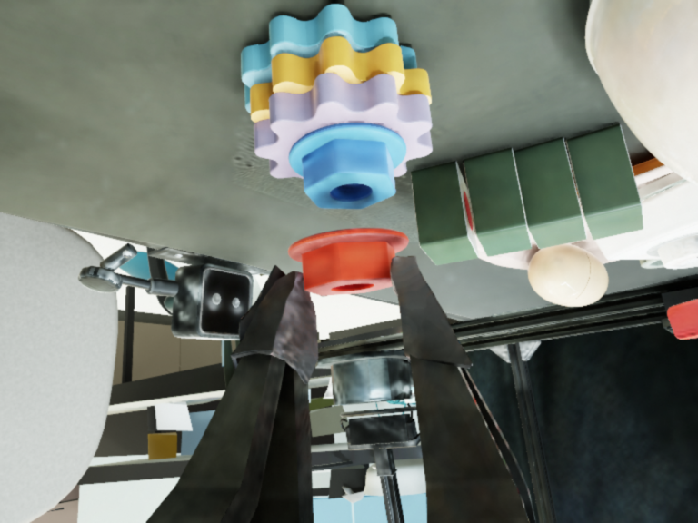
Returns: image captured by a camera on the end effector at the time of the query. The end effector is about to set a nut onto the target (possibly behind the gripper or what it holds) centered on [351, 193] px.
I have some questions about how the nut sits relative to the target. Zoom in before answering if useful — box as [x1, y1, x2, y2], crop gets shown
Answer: [270, 120, 460, 310]
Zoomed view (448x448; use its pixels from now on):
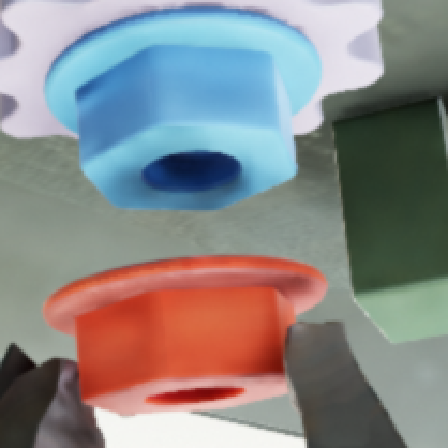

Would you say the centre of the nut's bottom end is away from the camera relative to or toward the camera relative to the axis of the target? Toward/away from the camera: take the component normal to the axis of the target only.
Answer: away

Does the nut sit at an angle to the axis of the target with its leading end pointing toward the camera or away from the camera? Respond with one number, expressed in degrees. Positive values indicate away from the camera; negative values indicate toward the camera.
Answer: -5
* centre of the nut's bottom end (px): (184, 291)
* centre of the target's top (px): (191, 174)
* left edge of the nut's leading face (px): (42, 306)
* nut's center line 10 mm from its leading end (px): (192, 372)
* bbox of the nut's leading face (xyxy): [42, 251, 325, 324]
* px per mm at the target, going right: 8.2
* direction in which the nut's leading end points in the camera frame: [-0.10, -0.97, 0.20]
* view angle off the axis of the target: 66°
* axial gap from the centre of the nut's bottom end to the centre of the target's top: 13.5 mm
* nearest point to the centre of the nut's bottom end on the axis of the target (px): (201, 278)
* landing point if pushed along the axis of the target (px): (175, 189)
